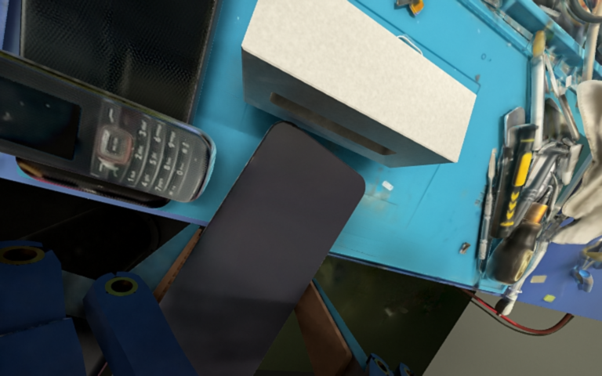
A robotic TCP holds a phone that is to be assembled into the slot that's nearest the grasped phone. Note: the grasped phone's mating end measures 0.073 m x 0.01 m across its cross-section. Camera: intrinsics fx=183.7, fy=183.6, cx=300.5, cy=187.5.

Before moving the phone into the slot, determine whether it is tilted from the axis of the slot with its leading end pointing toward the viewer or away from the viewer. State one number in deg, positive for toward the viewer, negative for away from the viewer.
0
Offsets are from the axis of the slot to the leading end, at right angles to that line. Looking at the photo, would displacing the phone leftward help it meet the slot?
No
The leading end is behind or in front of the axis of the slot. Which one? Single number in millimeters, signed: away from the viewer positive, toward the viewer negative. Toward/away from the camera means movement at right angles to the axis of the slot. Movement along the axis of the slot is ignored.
16.5
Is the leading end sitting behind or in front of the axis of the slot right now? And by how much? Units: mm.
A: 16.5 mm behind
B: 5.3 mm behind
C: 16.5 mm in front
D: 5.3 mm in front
A
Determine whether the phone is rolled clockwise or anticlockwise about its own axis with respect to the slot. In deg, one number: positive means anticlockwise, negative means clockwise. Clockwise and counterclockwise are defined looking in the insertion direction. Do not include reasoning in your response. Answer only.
-4
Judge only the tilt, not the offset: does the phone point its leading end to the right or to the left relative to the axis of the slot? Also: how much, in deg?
right, 14°
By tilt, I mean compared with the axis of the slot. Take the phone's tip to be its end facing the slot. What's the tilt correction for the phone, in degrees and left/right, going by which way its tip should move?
14° left
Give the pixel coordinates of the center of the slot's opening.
[336, 128]
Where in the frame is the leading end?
[327, 151]
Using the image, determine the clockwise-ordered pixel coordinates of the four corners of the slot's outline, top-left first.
[271, 91], [398, 153], [383, 155], [268, 101]
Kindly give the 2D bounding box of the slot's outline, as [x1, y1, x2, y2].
[268, 91, 398, 155]
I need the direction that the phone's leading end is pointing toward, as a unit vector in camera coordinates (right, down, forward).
[0.53, -0.85, 0.03]
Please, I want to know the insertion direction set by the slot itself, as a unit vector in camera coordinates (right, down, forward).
[0.32, -0.95, 0.05]
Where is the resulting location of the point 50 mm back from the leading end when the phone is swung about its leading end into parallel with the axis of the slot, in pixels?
[302, 228]
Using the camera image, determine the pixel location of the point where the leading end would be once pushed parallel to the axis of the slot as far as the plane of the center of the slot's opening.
[331, 139]
